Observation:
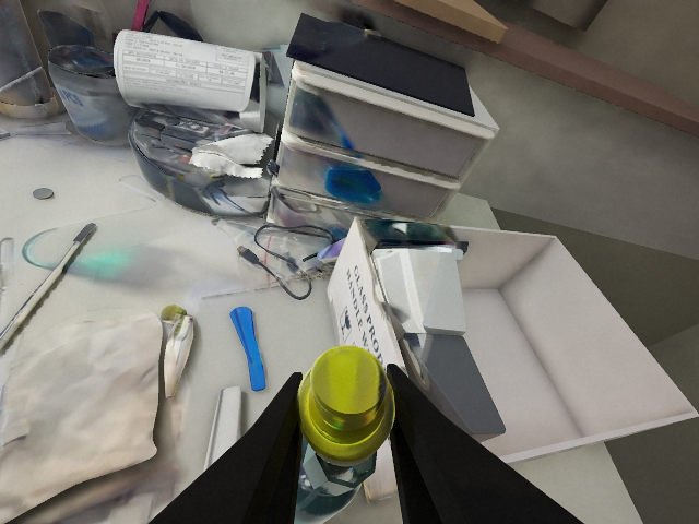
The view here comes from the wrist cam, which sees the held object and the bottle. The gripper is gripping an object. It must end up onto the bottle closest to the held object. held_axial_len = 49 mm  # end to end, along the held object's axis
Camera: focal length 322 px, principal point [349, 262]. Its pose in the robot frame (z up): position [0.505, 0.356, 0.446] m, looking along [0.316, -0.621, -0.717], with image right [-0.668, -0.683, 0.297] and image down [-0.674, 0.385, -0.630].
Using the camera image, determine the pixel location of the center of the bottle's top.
[347, 448]

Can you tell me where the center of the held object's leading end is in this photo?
[344, 416]

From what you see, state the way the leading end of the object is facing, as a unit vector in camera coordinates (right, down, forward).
[-0.03, 0.56, 0.83]

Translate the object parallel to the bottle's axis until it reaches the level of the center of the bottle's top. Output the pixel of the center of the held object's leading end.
[335, 425]

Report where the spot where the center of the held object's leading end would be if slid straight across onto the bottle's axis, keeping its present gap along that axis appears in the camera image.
[357, 441]

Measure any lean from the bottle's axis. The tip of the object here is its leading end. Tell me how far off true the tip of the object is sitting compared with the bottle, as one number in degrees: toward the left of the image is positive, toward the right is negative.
-15°

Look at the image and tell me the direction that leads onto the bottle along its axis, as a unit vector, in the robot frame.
[0.00, 0.00, -1.00]

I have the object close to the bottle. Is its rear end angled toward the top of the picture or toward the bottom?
Bottom

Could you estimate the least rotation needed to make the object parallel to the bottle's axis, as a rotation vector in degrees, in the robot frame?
[16, -6, 0]

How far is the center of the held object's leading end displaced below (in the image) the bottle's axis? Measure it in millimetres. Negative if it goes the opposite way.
-7.3

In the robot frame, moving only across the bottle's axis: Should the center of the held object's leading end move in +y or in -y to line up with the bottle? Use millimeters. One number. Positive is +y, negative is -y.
1.8

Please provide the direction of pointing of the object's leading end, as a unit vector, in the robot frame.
[-0.10, -0.27, -0.96]
